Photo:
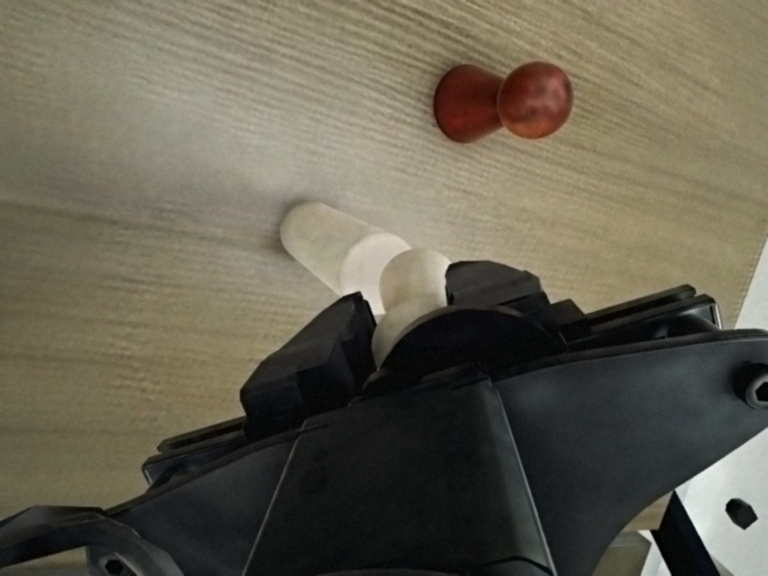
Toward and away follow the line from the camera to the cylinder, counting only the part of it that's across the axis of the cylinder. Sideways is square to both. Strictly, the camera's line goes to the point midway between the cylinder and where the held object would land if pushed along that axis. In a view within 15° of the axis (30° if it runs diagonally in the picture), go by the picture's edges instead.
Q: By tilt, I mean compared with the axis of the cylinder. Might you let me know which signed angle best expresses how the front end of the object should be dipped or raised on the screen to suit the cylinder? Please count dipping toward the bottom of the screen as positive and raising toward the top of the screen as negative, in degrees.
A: +14°
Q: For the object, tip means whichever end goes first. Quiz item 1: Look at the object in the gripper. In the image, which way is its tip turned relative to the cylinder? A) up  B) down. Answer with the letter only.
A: A
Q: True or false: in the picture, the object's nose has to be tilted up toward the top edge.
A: False
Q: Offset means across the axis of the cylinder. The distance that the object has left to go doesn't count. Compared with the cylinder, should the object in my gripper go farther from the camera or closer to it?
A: It should go farther from the camera.
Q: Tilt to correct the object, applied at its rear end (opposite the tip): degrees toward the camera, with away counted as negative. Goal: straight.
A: -23°
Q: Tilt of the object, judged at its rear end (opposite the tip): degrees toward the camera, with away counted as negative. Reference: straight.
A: 23°
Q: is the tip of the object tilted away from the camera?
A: yes
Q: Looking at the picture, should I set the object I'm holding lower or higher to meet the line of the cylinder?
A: lower
